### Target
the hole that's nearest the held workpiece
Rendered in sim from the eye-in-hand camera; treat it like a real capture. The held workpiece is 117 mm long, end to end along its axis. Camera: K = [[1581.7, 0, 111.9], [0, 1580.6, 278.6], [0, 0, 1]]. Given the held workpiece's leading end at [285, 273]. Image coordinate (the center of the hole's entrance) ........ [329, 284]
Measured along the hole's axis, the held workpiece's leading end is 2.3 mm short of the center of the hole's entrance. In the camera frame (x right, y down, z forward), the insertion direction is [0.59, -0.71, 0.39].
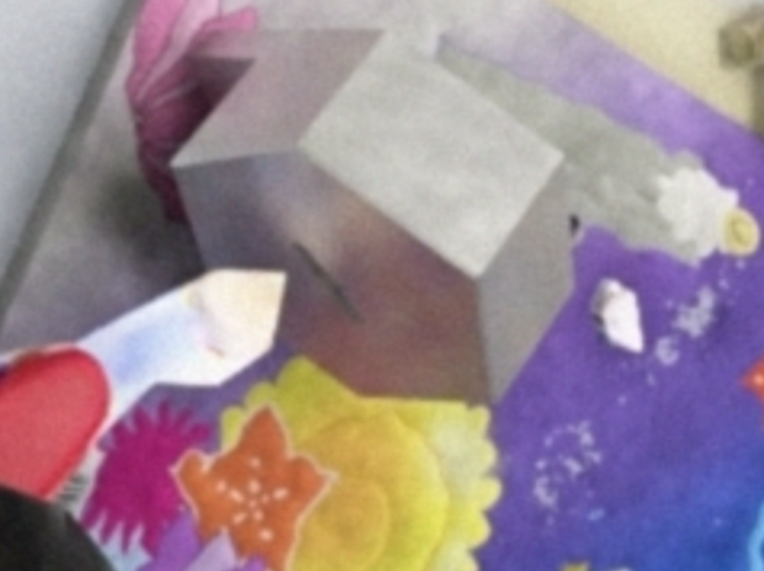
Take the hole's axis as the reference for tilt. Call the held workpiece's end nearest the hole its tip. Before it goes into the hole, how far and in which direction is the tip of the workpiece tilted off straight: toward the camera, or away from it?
2° away from the camera
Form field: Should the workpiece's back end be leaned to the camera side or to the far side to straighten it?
The back end should be leaned 2° to the far side.
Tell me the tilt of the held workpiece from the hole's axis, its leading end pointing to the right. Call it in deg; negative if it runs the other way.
13
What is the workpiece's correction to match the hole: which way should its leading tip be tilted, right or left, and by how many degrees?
Left, 13 degrees
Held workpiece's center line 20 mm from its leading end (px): [177, 357]
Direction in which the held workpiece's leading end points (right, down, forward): [0.74, -0.54, 0.39]
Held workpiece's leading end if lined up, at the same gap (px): [320, 296]
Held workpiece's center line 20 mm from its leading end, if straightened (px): [201, 382]
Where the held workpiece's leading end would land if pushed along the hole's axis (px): [294, 261]
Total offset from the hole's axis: 5.7 mm
